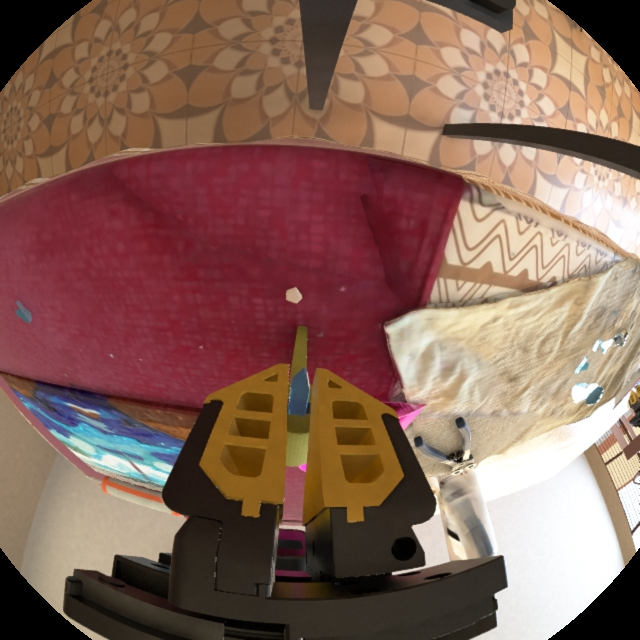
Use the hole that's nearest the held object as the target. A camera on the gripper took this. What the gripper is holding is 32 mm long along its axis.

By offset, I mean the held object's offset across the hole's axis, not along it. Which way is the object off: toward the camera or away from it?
Toward the camera, 9.3 mm.
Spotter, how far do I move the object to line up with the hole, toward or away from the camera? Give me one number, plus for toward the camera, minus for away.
-9.3 mm
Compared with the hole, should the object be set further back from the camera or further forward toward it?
Further back
